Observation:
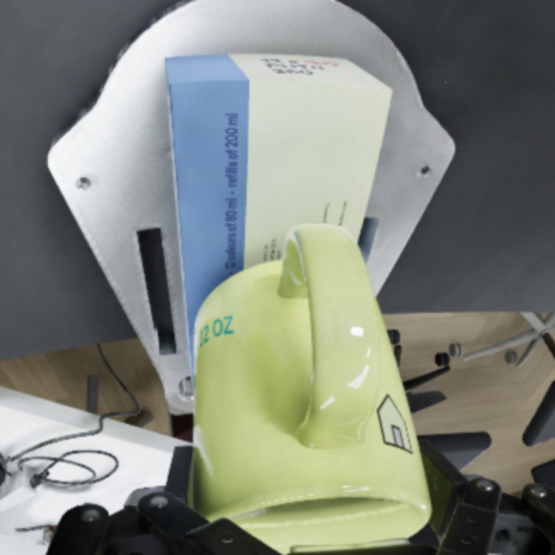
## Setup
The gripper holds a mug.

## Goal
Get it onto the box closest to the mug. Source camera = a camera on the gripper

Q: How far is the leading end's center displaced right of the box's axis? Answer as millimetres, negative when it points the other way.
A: 6

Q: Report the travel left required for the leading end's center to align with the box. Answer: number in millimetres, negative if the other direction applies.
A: 6

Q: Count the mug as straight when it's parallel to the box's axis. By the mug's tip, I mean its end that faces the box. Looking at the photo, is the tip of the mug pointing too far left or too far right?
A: It's pointing too far right.

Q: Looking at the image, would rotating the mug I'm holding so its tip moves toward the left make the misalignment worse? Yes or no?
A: No

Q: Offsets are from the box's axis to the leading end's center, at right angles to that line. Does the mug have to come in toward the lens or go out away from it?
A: in

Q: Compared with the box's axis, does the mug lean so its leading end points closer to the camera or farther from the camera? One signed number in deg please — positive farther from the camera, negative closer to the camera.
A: 3.1

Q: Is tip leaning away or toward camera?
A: away
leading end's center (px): (288, 331)
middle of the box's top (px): (267, 307)
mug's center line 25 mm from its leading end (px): (294, 374)
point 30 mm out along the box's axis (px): (282, 358)
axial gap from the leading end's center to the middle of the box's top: 8 mm
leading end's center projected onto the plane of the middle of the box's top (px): (284, 319)
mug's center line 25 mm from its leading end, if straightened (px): (301, 375)
